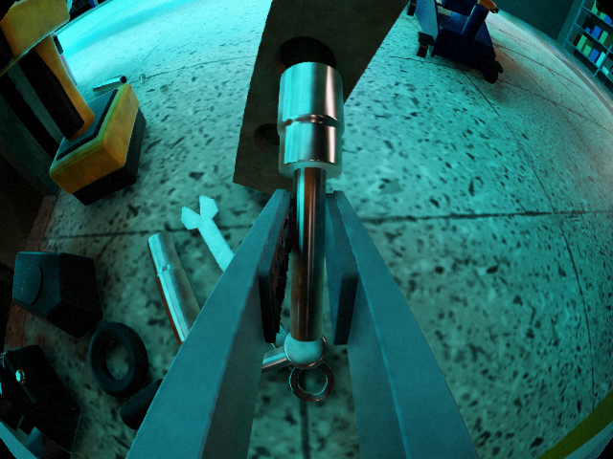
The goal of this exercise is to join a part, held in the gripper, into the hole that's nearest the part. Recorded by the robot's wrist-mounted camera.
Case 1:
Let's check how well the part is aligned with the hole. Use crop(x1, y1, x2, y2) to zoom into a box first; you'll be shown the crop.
crop(130, 0, 490, 360)
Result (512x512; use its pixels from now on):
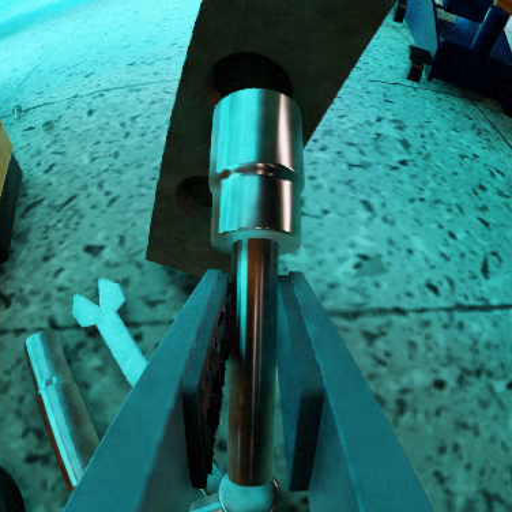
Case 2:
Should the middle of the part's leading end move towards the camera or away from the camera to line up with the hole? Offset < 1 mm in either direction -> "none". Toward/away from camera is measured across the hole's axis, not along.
Towards
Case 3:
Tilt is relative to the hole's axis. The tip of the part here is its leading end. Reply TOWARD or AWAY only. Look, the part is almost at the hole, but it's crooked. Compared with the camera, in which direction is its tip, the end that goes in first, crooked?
TOWARD
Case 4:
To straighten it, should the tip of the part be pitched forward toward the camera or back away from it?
The tip should be pitched back away from the camera.
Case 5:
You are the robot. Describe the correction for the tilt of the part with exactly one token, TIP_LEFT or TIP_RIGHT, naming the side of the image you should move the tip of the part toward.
TIP_RIGHT
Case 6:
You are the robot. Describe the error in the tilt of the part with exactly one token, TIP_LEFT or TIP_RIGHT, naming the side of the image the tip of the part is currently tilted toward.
TIP_LEFT
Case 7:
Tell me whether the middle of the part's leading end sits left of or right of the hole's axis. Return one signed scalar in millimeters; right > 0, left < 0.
+5.3
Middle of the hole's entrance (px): (248, 91)
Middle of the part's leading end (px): (257, 115)
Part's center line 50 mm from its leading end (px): (256, 275)
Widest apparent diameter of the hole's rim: 90 px
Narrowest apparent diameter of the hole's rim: 75 px
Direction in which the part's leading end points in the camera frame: [0.01, -1.00, 0.09]
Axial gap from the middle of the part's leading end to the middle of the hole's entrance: 9.8 mm
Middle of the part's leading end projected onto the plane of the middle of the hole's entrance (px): (262, 101)
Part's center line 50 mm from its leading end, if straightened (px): (216, 234)
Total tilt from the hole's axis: 23.8°
